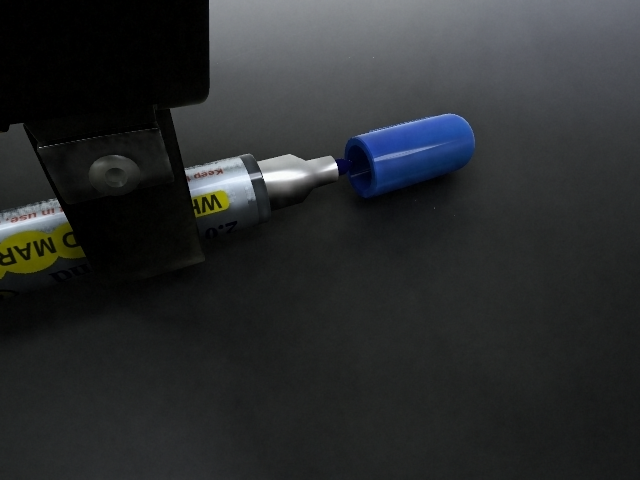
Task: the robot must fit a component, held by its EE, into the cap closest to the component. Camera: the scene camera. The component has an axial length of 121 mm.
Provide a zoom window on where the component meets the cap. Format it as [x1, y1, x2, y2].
[280, 110, 400, 230]
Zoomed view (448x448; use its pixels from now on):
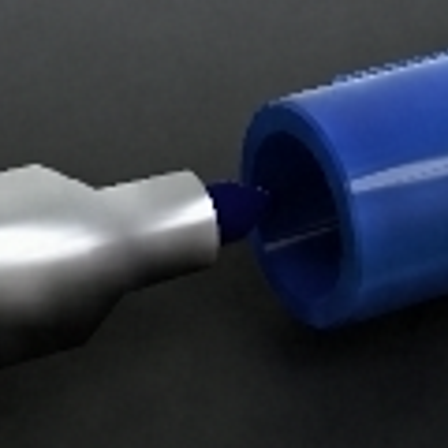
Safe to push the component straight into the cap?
Yes. It's lined up and straight, so push it straight in.
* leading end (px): (271,200)
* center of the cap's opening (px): (294,218)
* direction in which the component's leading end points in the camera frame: [0.90, -0.29, 0.32]
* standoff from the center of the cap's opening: 2.0 mm
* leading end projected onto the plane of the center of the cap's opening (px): (294,193)
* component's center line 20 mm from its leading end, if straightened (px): (21,269)
